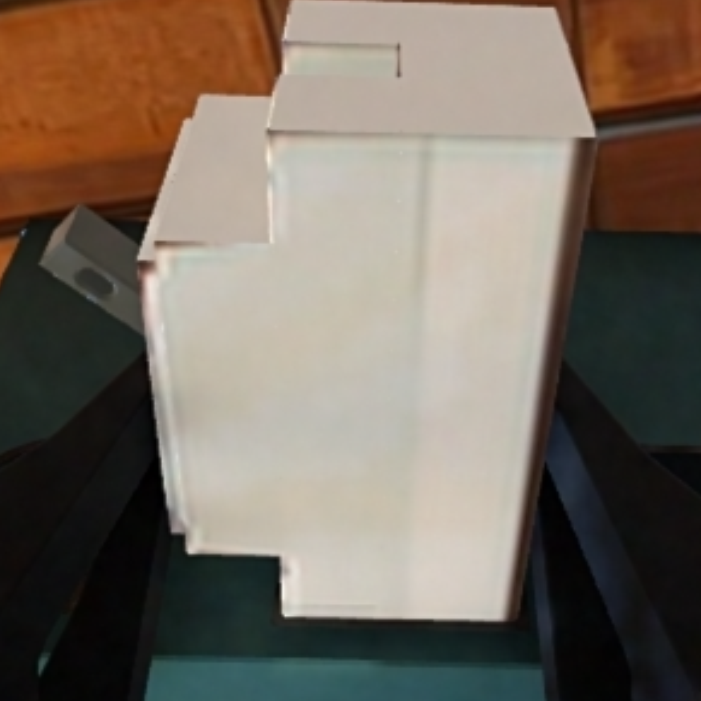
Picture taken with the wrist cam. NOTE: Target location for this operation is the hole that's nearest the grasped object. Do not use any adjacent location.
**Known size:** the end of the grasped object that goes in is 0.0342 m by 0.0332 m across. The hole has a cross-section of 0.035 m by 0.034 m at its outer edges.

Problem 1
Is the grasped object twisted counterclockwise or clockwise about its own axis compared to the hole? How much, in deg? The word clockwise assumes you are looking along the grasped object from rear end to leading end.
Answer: 0.0°
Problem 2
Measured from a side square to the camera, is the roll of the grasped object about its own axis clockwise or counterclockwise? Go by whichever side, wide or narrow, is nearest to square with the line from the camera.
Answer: Counterclockwise
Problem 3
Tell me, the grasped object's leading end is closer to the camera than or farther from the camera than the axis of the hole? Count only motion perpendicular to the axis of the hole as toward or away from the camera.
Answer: Closer
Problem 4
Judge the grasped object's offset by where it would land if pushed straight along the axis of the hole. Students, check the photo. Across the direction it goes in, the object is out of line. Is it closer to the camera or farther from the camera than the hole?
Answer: Closer
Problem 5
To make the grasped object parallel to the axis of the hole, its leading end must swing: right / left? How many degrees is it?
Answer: Right, 0.5°
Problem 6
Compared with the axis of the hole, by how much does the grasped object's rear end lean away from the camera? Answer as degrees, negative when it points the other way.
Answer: -1.2
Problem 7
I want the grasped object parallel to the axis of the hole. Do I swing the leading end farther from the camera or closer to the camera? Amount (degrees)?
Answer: Closer, 1.2°
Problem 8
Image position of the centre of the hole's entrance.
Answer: (400, 525)
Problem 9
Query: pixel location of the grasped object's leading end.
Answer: (399, 530)
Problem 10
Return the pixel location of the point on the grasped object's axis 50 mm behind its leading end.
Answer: (413, 271)
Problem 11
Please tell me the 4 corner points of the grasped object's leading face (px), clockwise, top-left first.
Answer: (299, 446), (500, 451), (515, 627), (282, 621)
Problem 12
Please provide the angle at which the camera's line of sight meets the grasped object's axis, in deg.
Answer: 39.8°
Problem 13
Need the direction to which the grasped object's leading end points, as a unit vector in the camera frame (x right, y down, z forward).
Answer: [-0.02, 0.78, 0.63]
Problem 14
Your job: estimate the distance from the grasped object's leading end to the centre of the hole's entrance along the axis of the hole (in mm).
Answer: 2 mm
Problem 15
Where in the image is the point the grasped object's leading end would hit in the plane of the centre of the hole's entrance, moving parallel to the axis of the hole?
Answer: (399, 538)
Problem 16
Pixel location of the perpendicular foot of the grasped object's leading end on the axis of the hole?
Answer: (401, 518)
